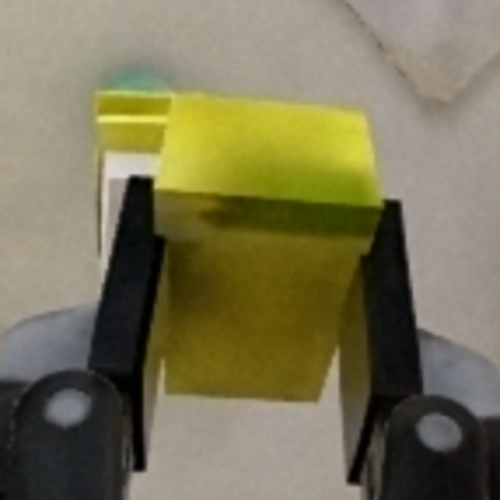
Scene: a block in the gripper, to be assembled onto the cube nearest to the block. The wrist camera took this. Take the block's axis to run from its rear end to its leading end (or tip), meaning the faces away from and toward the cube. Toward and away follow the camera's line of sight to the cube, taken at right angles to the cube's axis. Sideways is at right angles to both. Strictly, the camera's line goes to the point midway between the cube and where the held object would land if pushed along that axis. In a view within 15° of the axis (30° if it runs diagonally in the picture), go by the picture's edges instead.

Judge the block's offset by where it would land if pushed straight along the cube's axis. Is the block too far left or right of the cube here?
right

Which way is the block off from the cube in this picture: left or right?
right

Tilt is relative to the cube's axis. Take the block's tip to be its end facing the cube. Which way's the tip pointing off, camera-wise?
Toward the camera.

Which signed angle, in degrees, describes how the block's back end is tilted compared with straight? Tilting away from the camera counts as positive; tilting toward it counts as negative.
+13°

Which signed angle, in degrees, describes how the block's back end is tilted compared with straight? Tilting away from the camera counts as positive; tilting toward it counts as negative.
+13°

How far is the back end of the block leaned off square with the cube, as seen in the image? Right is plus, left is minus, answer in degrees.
-16°

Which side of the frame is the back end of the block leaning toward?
Left

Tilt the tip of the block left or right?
Left
